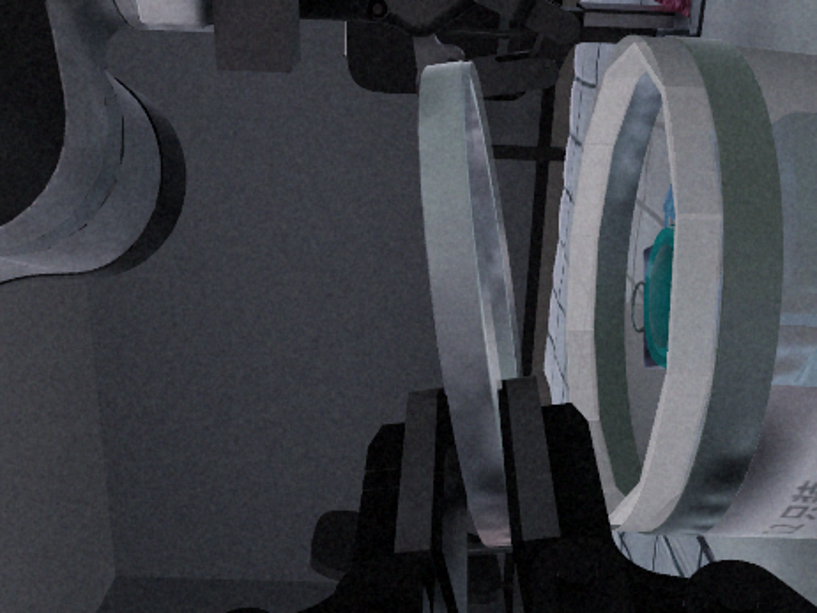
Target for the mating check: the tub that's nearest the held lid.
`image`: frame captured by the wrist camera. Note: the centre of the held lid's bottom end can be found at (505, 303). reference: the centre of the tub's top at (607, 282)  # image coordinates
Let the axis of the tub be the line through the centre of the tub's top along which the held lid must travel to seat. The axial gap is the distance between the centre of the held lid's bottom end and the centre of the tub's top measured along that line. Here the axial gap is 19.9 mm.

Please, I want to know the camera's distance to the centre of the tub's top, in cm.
18.5 cm
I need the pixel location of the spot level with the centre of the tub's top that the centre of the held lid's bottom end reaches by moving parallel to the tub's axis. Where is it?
(597, 306)
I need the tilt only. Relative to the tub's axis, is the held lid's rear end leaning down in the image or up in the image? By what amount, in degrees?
9° down
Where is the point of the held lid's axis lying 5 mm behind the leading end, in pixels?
(483, 306)
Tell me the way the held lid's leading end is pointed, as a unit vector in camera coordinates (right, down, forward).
[0.98, -0.12, -0.13]
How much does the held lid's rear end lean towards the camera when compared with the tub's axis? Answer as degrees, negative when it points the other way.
-9
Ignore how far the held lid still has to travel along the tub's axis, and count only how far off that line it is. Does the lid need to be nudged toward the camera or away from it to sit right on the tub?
Toward it
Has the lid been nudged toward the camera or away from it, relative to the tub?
Away from it
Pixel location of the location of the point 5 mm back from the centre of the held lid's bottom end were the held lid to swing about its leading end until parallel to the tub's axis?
(482, 302)
